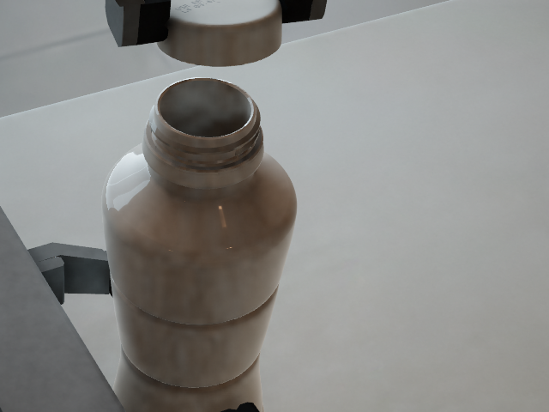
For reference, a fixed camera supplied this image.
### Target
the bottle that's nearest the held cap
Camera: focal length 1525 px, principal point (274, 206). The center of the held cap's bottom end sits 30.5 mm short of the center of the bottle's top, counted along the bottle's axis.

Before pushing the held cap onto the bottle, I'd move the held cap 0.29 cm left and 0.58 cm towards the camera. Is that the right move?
Not yet. That move goes the wrong way. Swing the held cap's upper end 4° right and 12° towards the camera, pivoting on its leading end. Shift the held cap 0.29 cm left and 0.58 cm away from the camera. Then push it straight on.
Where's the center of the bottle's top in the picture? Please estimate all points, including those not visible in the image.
(205, 107)
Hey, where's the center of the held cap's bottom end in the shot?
(219, 41)
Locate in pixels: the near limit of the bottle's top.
(203, 139)
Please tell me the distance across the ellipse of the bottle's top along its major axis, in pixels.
102 px
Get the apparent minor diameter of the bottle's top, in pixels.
63 px
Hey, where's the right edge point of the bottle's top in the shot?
(256, 110)
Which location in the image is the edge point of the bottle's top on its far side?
(207, 76)
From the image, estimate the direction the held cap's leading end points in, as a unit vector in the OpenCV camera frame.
[-0.02, 0.87, 0.50]
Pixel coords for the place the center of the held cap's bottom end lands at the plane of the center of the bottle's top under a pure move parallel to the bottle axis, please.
(213, 118)
